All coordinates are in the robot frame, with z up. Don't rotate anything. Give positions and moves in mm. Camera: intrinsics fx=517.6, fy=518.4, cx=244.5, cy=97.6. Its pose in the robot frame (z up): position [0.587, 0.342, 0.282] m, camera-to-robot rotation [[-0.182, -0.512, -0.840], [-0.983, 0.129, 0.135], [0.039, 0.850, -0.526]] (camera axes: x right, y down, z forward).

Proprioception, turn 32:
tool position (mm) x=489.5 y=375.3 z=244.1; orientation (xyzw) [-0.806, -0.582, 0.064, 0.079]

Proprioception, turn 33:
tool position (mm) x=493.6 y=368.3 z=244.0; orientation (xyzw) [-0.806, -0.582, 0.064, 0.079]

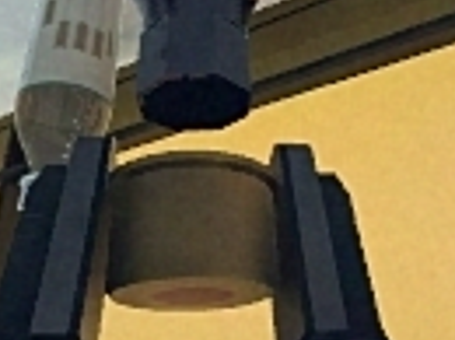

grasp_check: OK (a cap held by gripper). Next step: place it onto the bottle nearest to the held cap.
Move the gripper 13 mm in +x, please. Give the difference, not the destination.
x=13.0 y=0.0 z=0.0

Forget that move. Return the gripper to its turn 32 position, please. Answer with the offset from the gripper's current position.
x=-4.1 y=7.0 z=0.1
